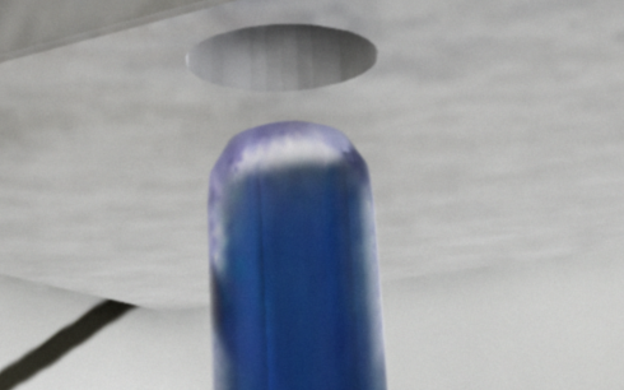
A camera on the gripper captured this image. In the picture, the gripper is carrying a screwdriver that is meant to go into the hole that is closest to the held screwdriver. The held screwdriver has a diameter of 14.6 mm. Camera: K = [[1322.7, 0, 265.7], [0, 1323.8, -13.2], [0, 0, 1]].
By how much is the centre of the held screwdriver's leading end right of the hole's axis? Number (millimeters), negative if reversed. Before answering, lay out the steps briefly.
Leading end at (287,132), hole at (281,59)
Gap along the axis ≈ 3.5 mm
Pushed straight in, it lands at (285,94)
Its miss has a component of 2.5 px right
Scale that way ≈ 11.44 px/mm
Offset = 2.5 / 11.44 = 0.2 mm
Final answer: 0.2
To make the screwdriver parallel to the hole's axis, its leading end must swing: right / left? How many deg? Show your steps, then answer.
Leading end at (287,132)
20 mm back along its center line: (298,359)
If it were straight, that would be at (295,362)
The difference has a component of 3.1 px right
At about 12.04 px/mm, that's 3.1 / 12.04 = 0.3 mm
Its rear end leans asin(0.3 / 20) = 1° that way, so its leading end points left
Final answer: right, 1°
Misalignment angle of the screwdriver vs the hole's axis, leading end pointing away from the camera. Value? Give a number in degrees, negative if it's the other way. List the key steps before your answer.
Leading end at (287,132)
20 mm back along its center line: (298,359)
If it were straight, that would be at (295,362)
The difference has a component of 2.2 px toward the camera
At about 1.67 px/mm, that's 2.2 / 1.67 = 1.3 mm
Its rear end leans asin(1.3 / 20) = 4° that way, so its leading end points away from the camera
Final answer: 4
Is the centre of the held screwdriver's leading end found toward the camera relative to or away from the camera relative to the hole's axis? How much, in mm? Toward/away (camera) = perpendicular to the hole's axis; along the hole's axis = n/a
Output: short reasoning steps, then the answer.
Leading end at (287,132), hole at (281,59)
Gap along the axis ≈ 3.5 mm
Pushed straight in, it lands at (285,94)
Its miss has a component of 35.1 px away from the camera
Scale that way ≈ 3.83 px/mm
Offset = 35.1 / 3.83 = 9.2 mm
Final answer: away, 9.2 mm
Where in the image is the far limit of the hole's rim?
(283,91)
